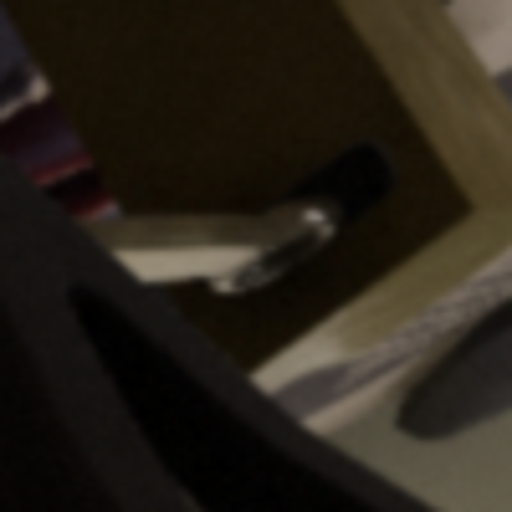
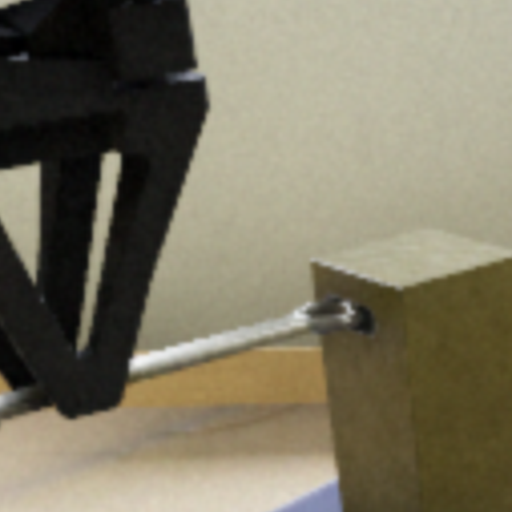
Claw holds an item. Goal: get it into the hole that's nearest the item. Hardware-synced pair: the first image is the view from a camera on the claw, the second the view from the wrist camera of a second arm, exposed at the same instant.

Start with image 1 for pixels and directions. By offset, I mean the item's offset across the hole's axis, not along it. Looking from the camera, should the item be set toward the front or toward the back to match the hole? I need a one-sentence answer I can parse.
It should be set toward the front.
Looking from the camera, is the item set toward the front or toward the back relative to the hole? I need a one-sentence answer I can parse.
It is set toward the back.
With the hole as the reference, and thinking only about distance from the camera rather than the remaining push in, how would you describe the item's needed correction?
Closer to the camera
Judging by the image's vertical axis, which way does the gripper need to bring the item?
Up
